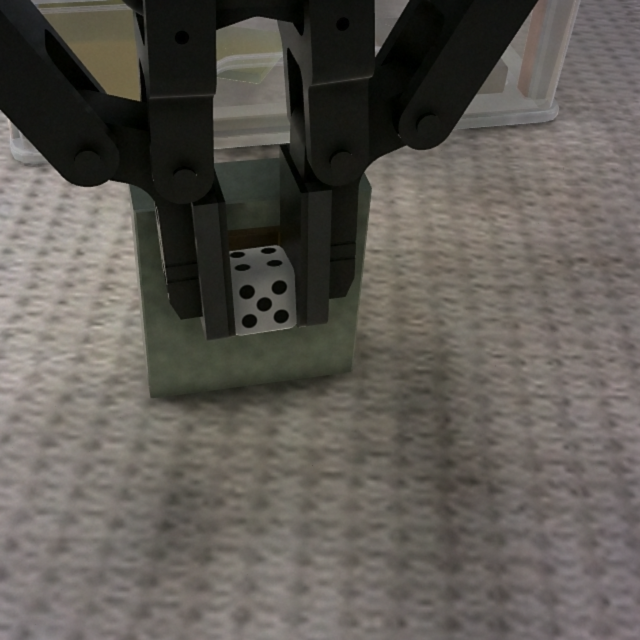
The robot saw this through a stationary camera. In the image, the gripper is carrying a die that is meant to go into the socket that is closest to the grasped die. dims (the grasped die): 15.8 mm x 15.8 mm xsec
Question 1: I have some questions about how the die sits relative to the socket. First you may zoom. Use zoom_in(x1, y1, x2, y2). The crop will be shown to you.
zoom_in(140, 180, 340, 380)
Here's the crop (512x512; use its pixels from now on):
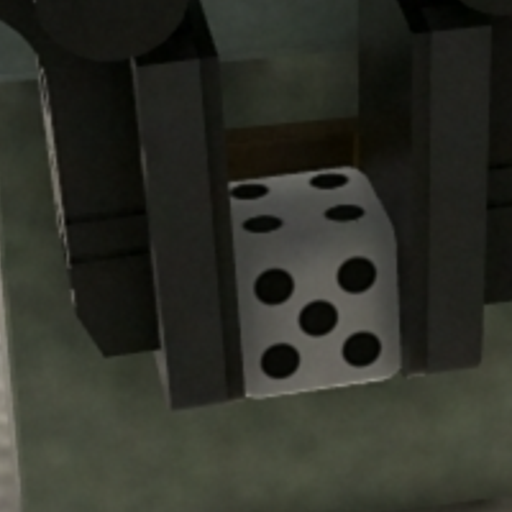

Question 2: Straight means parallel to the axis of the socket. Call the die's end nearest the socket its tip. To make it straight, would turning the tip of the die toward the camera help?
Yes

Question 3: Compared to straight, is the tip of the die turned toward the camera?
No

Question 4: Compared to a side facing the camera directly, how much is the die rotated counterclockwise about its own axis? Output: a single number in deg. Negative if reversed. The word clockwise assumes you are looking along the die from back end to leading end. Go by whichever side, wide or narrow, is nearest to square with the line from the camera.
-17

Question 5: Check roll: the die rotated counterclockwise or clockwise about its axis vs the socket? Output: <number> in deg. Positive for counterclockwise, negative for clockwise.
2

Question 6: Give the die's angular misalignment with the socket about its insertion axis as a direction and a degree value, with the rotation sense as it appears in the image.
anticlockwise 2 deg

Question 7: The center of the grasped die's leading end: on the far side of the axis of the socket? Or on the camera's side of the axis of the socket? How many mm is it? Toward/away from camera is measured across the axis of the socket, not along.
4.3 mm to the camera's side

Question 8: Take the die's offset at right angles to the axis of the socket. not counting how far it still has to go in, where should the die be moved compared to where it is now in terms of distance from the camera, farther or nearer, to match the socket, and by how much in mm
farther, 4.3 mm
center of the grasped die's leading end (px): (287, 245)
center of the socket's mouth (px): (274, 220)
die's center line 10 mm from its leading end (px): (306, 290)
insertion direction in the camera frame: [-0.23, -0.66, 0.72]
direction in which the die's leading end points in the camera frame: [-0.23, -0.45, 0.86]
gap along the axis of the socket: 9.3 mm
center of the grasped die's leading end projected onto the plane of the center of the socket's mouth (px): (269, 185)
